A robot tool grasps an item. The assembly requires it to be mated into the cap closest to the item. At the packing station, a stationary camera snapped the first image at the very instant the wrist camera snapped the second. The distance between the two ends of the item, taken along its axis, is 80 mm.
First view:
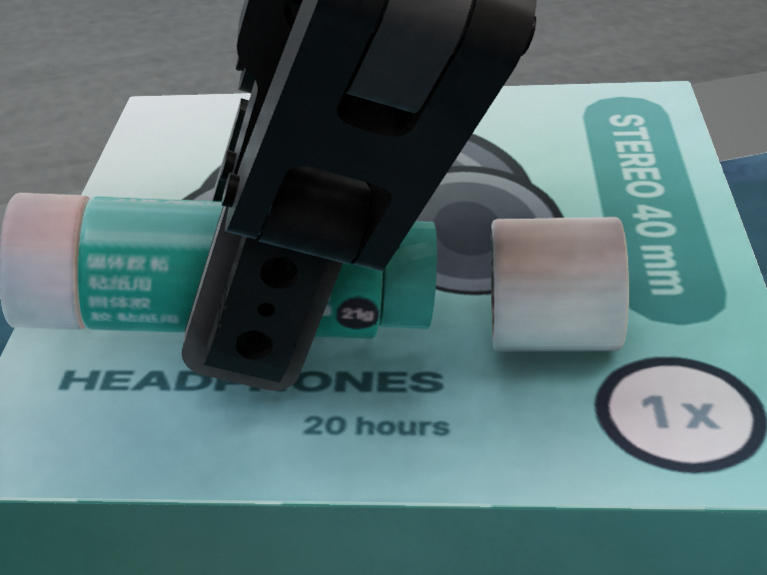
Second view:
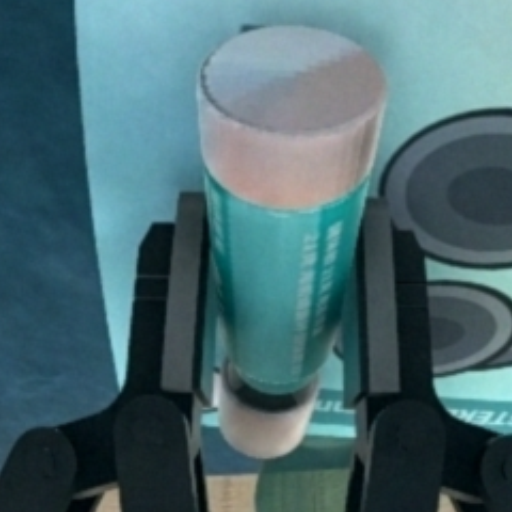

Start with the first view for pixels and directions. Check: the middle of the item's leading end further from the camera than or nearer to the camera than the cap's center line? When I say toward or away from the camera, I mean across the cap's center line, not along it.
nearer

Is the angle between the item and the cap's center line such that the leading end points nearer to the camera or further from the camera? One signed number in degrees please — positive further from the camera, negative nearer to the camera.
8

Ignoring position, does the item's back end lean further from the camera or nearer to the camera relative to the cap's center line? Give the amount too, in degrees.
nearer, 8°

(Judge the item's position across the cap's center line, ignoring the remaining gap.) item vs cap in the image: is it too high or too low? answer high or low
high

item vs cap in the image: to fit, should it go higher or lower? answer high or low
low
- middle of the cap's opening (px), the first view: [492, 285]
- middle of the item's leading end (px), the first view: [430, 275]
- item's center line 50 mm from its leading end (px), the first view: [171, 265]
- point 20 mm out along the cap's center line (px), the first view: [390, 286]
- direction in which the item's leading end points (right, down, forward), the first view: [1.00, 0.04, 0.07]
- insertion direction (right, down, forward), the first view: [1.00, -0.01, -0.07]
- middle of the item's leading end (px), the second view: [277, 354]
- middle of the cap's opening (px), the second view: [271, 372]
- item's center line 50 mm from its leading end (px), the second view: [284, 215]
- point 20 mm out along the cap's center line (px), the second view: [280, 325]
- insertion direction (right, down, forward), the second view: [-0.17, 0.61, 0.78]
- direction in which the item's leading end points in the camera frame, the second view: [-0.08, 0.51, 0.86]
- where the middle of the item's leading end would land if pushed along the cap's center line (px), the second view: [272, 381]
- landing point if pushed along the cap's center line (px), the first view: [492, 274]

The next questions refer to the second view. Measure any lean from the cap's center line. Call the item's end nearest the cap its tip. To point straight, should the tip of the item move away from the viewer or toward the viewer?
toward

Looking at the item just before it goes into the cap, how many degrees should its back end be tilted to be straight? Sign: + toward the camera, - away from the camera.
-8°
